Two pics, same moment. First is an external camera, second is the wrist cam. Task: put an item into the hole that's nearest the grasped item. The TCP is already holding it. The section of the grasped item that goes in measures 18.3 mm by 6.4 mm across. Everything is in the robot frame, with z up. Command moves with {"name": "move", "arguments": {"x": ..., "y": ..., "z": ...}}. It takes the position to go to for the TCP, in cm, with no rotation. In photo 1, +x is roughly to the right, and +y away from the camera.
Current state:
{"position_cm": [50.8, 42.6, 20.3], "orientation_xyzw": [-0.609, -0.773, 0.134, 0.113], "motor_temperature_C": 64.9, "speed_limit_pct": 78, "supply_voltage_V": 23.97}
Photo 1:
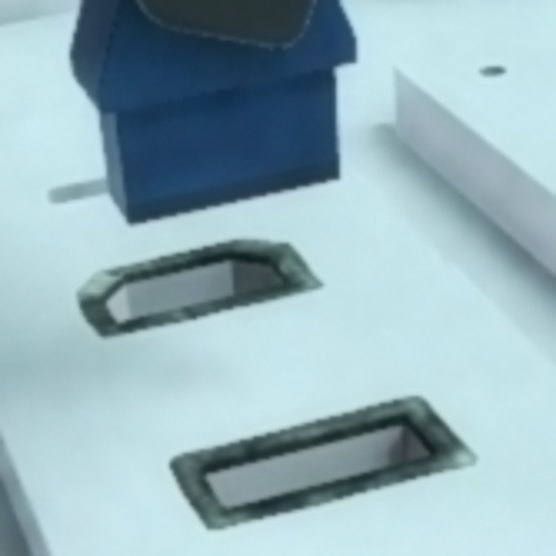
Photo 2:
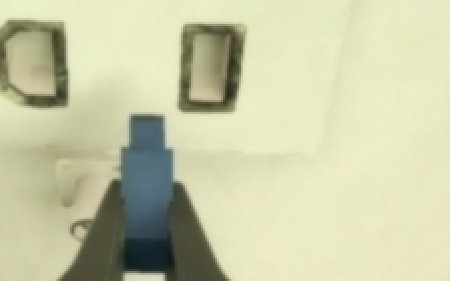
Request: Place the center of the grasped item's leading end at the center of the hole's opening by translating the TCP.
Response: {"name": "move", "arguments": {"x": 51.3, "y": 41.4, "z": 18.3}}
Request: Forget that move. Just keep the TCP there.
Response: {"name": "move", "arguments": {"x": 50.8, "y": 42.6, "z": 20.3}}
